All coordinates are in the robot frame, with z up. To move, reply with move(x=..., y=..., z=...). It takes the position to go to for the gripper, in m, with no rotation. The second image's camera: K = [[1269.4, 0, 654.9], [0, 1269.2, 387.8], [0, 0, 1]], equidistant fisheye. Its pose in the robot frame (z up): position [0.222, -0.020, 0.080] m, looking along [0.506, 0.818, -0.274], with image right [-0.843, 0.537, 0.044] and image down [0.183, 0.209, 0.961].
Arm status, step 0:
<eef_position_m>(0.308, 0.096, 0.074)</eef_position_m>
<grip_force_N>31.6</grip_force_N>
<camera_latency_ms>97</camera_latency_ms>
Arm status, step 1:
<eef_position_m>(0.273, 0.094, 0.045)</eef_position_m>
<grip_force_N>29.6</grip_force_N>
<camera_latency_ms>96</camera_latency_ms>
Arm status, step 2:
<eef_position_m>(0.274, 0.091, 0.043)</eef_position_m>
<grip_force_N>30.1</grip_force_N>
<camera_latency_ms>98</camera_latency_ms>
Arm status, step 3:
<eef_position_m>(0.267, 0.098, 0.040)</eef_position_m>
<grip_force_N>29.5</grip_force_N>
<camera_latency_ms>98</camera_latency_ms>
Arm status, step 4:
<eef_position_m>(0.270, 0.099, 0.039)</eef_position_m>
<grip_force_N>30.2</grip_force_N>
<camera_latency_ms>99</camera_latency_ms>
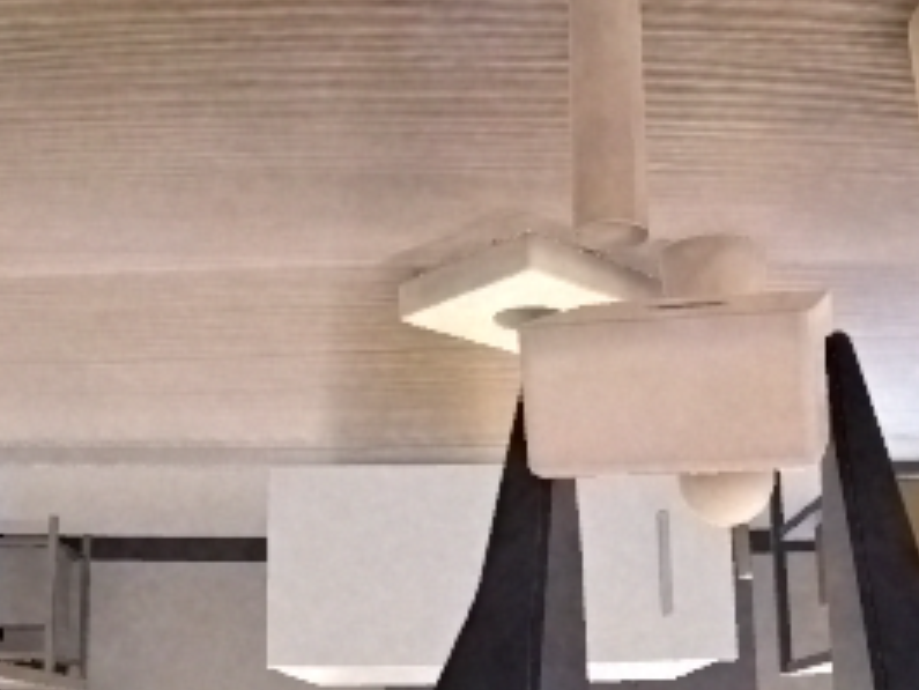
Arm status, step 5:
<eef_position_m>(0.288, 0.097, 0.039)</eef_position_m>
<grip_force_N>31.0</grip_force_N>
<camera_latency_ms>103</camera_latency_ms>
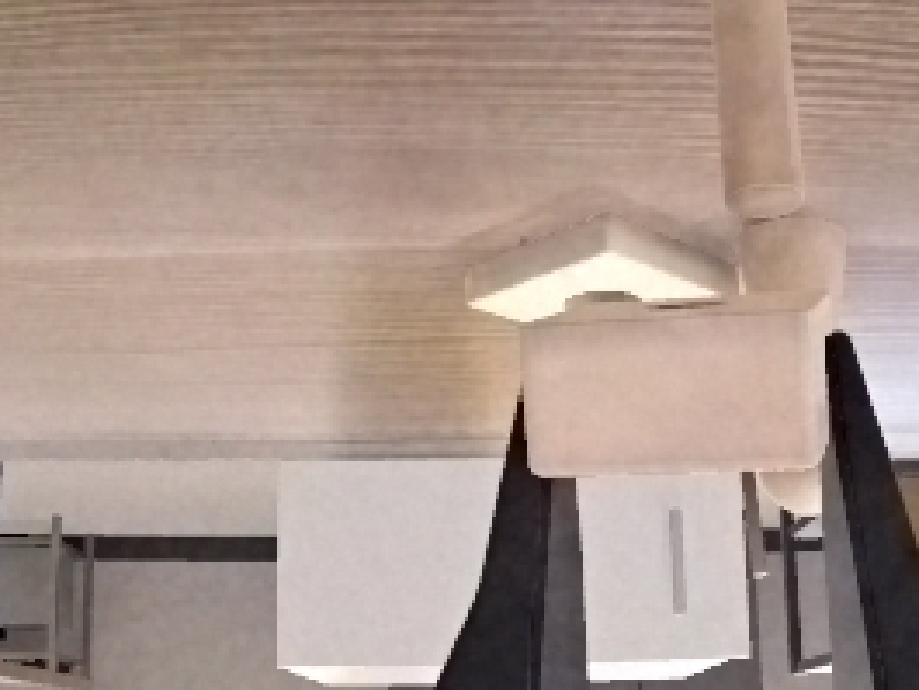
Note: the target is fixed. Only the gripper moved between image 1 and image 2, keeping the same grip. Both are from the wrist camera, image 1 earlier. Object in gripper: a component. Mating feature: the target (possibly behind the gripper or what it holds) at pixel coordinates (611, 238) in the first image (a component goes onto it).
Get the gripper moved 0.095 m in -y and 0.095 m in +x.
move(x=0.383, y=0.002, z=0.039)
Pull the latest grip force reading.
31.0 N
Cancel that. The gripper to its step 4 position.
move(x=0.270, y=0.099, z=0.039)
